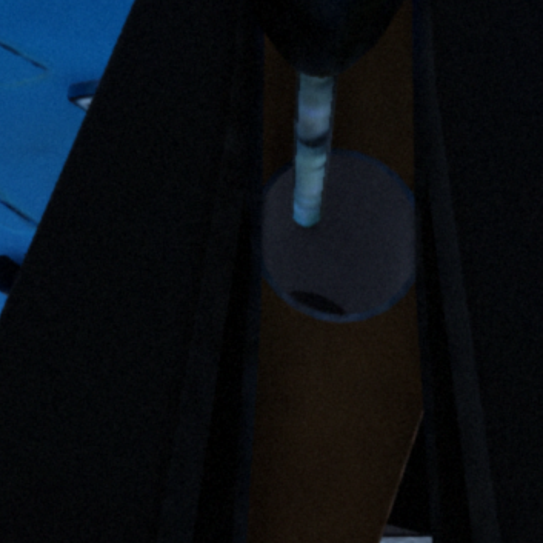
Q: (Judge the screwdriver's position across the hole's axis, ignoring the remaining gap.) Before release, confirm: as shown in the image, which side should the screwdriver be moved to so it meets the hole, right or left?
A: Right

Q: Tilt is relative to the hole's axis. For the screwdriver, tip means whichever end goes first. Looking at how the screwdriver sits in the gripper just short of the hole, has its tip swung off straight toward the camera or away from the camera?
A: Its tip has swung 2° away from the camera.

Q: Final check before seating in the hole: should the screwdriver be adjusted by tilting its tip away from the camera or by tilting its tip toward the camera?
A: It should be adjusted by tilting its tip 2° toward the camera.

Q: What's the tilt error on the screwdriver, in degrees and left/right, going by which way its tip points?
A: 3° right

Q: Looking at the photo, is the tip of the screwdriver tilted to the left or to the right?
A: To the right.
